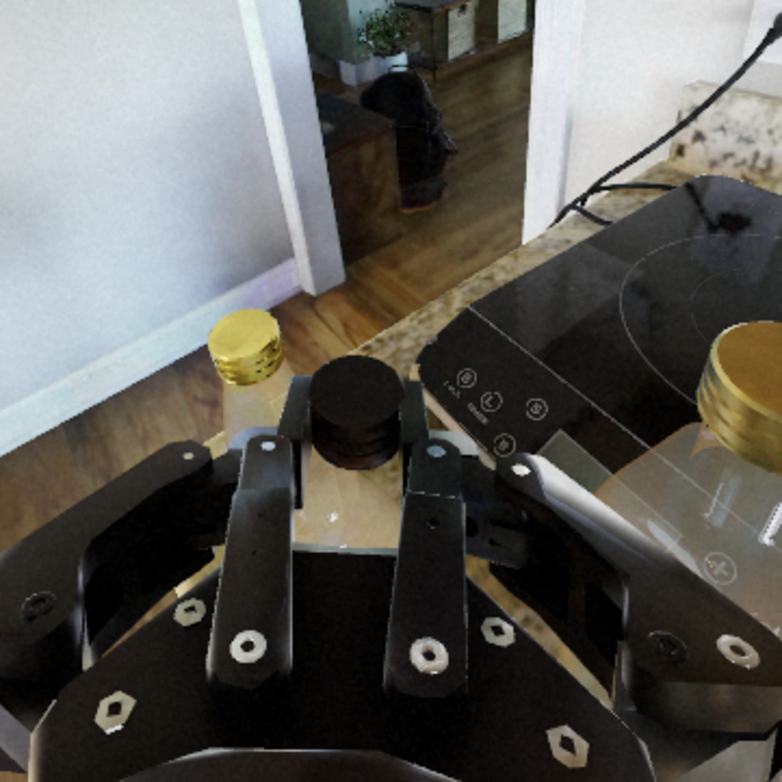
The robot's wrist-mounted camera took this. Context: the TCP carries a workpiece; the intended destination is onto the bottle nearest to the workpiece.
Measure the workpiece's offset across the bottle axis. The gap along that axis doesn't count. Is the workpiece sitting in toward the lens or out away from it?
in
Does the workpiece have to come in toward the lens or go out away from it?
out
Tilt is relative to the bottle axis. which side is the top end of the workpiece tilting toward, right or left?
right
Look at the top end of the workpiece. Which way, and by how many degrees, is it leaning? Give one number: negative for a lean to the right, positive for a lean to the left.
-6°
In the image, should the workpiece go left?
Yes
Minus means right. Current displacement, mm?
-14.9 mm
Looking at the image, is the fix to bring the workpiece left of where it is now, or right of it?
The fix is to bring it left.
